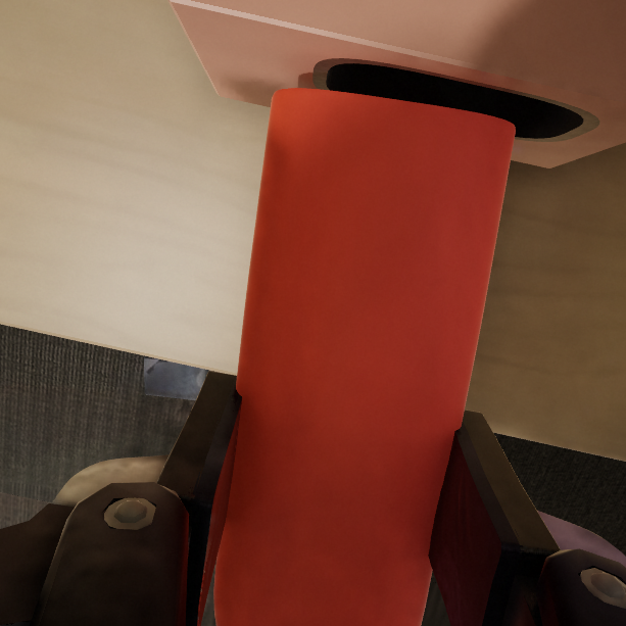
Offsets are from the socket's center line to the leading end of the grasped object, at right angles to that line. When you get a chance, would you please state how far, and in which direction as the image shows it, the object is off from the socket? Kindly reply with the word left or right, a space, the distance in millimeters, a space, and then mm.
left 9 mm

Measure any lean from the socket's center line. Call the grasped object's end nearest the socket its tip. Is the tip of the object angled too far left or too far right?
Too far left

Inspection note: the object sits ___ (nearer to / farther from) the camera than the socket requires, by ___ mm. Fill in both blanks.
Nearer to, 4 mm
